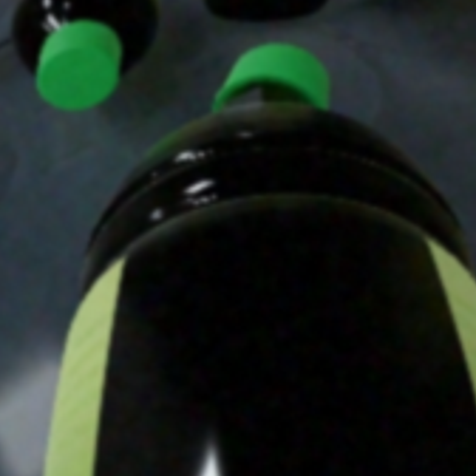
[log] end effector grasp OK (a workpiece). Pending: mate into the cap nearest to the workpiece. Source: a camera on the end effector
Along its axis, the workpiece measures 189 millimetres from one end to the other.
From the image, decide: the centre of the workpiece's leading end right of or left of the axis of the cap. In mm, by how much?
0.6 mm left
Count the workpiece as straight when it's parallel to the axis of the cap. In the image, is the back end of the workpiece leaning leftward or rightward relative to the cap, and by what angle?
Rightward, 9°
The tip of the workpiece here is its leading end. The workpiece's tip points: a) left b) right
a
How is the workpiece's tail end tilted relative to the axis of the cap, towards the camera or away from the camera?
Towards
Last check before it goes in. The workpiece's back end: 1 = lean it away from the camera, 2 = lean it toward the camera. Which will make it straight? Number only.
1
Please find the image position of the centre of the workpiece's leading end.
[264, 127]
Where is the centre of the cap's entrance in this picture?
[268, 121]
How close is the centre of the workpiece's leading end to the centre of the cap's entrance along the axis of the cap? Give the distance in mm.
6.2 mm
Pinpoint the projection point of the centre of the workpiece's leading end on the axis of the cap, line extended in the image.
[265, 132]
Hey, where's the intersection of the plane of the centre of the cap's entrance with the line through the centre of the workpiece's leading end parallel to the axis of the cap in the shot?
[267, 116]
